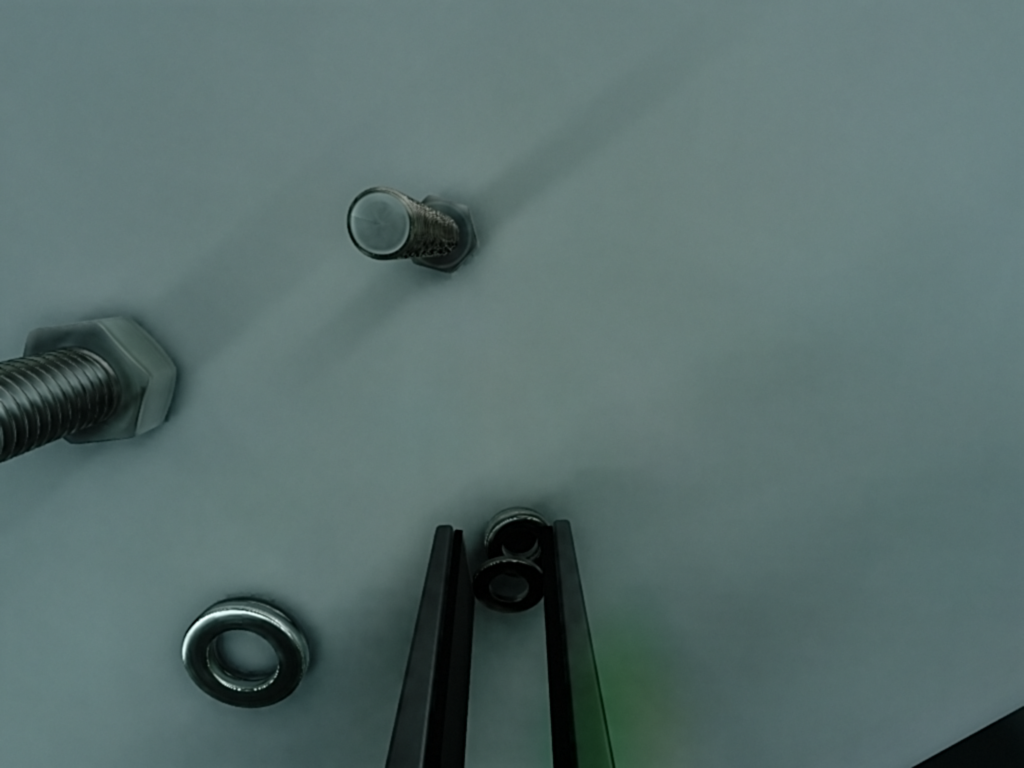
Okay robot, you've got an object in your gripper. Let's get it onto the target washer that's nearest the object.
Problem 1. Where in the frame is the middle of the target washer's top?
(521, 548)
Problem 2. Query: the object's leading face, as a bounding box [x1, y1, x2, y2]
[472, 554, 545, 607]
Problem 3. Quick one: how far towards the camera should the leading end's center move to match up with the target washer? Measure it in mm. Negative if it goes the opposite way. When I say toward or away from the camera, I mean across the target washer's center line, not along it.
7
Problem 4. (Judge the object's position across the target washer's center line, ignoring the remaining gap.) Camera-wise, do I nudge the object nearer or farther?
nearer
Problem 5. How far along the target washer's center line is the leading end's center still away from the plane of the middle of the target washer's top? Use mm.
5 mm
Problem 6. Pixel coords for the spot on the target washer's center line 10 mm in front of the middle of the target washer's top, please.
(521, 570)
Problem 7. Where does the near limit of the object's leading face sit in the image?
(509, 554)
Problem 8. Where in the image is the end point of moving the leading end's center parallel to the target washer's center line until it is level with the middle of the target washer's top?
(509, 570)
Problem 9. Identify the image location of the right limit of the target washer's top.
(556, 548)
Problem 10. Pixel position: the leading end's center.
(509, 582)
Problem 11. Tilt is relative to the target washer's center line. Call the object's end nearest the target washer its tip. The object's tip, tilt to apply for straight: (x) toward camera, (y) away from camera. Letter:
y
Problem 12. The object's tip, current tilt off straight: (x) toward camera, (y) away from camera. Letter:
x
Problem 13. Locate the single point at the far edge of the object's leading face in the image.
(509, 607)
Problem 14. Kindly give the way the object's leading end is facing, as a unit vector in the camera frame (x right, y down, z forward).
[0.01, -0.44, 0.90]
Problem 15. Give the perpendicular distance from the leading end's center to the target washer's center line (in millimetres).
8 mm
